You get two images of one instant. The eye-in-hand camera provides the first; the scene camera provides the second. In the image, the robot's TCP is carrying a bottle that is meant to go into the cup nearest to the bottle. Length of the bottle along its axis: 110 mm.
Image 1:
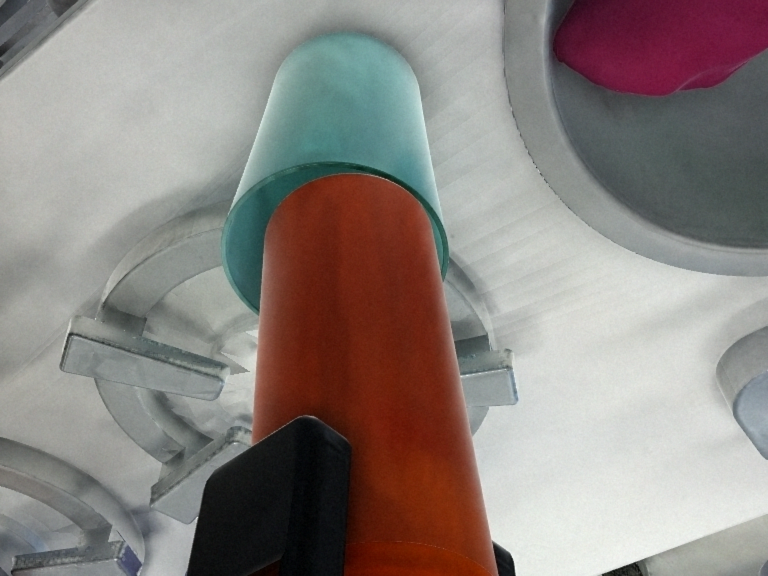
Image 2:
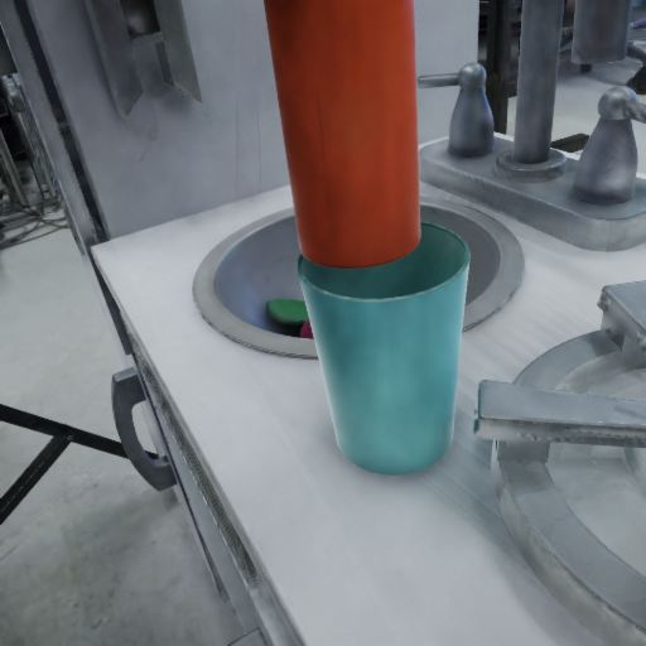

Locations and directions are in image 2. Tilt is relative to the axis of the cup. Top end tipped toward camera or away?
away
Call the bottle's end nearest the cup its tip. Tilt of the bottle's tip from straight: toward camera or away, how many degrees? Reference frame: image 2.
Toward, 4°
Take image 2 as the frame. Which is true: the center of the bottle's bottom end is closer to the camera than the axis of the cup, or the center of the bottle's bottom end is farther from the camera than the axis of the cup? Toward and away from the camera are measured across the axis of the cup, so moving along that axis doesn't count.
Farther
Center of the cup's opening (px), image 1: (334,259)
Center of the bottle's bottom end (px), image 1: (349,241)
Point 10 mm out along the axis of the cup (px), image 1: (332,291)
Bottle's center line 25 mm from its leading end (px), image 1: (354,325)
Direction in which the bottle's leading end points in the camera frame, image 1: [-0.07, -0.64, 0.76]
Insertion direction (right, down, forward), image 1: [0.01, -0.65, 0.76]
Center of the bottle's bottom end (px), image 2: (359,245)
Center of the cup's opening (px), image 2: (381,255)
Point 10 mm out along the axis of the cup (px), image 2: (379,221)
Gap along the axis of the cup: 1.7 mm
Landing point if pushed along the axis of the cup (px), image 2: (360,250)
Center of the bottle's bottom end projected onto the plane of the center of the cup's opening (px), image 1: (349,235)
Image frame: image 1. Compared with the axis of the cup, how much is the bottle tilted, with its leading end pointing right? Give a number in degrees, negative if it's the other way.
-4
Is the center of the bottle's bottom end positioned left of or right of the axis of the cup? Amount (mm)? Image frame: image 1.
2.6 mm right
